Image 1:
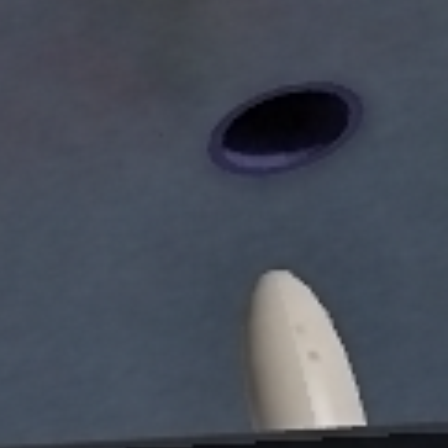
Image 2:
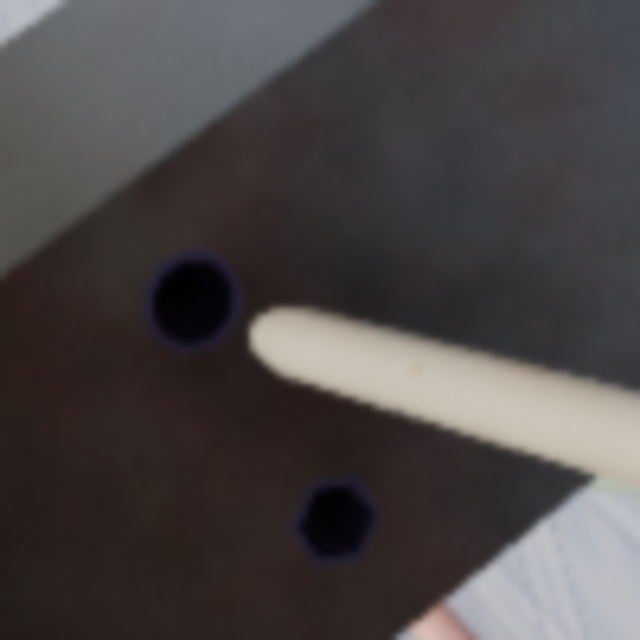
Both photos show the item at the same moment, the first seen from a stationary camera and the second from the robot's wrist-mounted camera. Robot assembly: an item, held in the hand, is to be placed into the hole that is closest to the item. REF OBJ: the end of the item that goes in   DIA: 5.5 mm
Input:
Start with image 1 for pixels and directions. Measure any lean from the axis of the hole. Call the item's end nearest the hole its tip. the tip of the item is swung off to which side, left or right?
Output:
right
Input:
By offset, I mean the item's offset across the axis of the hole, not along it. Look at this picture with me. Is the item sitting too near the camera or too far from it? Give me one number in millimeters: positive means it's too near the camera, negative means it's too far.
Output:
-2 mm
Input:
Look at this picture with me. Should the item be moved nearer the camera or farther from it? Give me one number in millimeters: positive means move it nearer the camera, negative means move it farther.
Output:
+2 mm
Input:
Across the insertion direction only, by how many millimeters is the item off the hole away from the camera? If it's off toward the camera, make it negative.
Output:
+2 mm
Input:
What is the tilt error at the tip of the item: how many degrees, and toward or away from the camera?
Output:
12° toward the camera
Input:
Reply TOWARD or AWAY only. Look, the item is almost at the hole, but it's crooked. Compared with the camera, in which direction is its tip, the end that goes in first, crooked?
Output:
TOWARD
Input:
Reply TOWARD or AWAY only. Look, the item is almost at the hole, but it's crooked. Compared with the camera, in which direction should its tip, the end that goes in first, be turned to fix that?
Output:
AWAY
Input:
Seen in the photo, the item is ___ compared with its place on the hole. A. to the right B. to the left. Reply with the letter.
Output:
B
